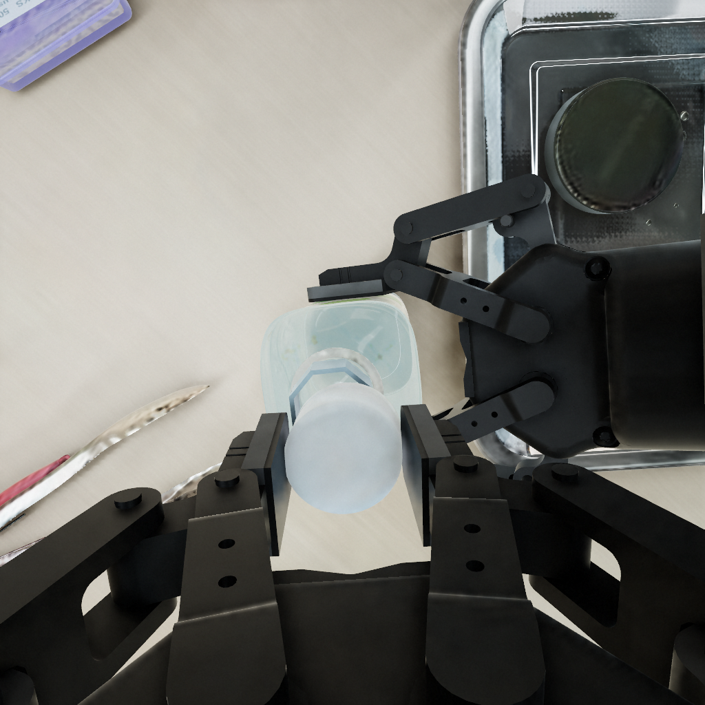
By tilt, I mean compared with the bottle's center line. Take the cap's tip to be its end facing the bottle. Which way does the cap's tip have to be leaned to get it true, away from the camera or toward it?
Away

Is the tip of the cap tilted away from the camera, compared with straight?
No

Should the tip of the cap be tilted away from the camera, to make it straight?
Yes

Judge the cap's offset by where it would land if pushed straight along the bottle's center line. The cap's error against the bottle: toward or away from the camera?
Away

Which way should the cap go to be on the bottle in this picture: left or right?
left

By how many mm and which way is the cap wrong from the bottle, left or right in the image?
4.5 mm right

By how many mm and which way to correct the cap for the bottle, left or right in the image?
4.5 mm left
